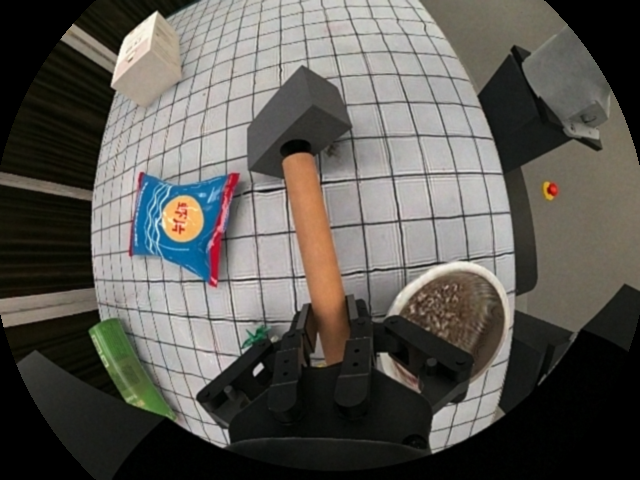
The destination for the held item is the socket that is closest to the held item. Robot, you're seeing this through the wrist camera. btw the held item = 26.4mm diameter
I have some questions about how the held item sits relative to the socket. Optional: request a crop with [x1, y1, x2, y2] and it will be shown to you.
[200, 100, 350, 250]
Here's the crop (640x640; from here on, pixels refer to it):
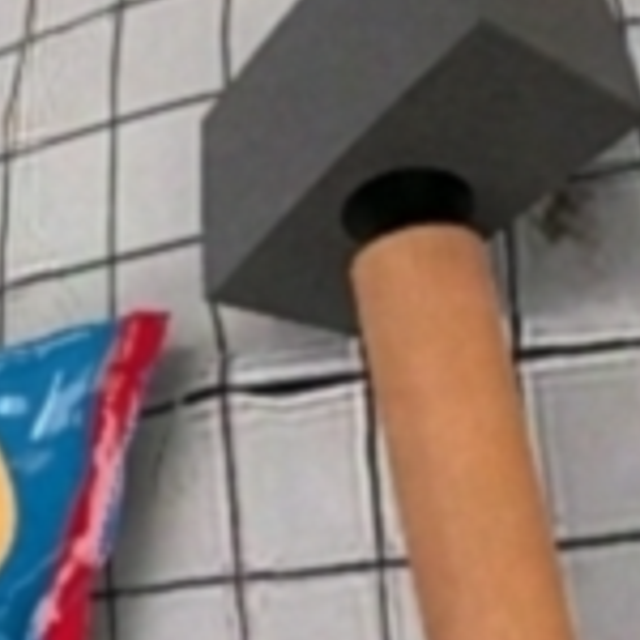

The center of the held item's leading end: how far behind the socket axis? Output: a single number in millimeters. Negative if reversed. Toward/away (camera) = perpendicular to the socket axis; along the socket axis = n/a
2.2

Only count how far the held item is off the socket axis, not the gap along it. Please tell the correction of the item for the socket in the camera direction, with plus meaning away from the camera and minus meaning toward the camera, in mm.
-2.2 mm

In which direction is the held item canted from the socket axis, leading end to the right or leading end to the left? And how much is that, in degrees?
2 degrees left

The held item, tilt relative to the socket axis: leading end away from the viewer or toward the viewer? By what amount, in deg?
9 degrees toward

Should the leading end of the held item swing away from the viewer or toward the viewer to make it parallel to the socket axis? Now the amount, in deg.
9 degrees away
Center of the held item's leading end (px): (417, 256)
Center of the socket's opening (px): (408, 211)
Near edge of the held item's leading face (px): (412, 225)
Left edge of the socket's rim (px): (340, 223)
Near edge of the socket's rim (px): (401, 168)
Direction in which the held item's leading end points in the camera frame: [-0.22, -0.97, 0.10]
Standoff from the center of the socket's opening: 9.9 mm
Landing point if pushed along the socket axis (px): (410, 217)
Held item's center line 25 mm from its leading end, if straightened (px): (435, 366)
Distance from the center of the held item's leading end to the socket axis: 2.2 mm
